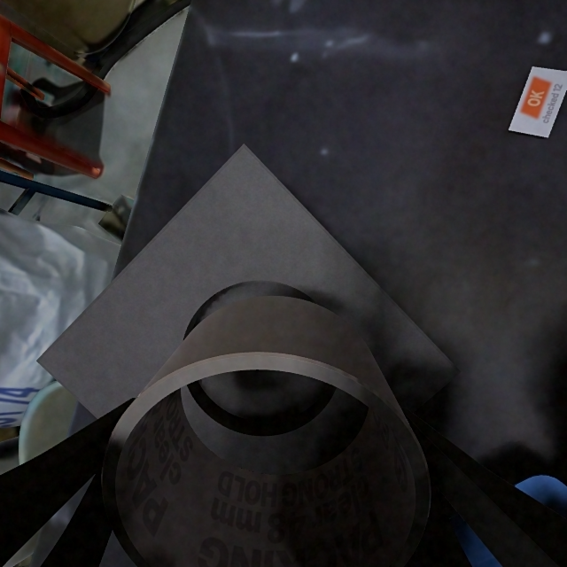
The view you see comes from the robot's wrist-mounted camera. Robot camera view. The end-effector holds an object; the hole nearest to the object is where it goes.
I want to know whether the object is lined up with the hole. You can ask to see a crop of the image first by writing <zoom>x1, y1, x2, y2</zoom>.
<zoom>120, 200, 460, 540</zoom>
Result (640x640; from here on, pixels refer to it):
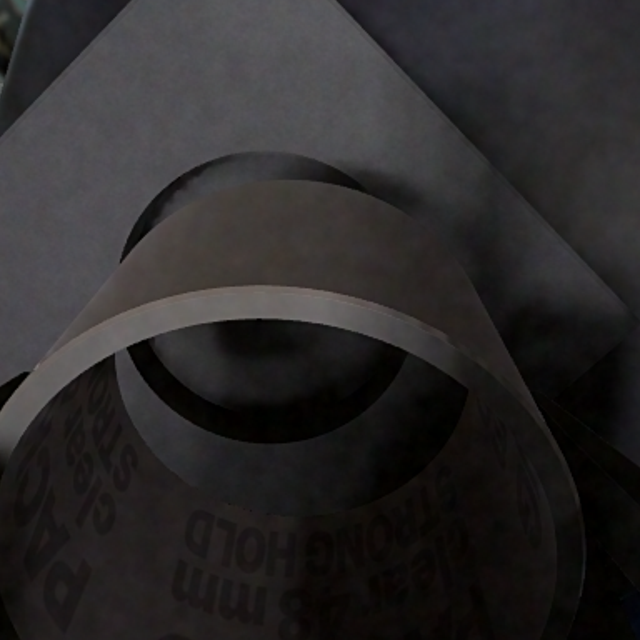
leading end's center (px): (291, 368)
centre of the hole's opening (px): (265, 301)
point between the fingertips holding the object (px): (283, 408)
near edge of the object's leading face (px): (333, 183)
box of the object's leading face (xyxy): [96, 178, 489, 530]
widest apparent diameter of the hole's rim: 303 px
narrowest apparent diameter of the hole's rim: 290 px
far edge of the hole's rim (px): (237, 440)
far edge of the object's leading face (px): (256, 526)
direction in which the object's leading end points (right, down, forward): [0.03, -0.23, 0.97]
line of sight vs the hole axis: 20.9°
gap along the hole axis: 0.0396 m
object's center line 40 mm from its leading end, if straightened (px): (275, 494)
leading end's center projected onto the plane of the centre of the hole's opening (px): (300, 302)
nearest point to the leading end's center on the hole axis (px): (246, 366)

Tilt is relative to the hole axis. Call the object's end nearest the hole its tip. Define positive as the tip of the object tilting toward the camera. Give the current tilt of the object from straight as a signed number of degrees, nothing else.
7.0

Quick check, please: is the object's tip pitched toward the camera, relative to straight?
Yes
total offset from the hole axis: 0.0097 m
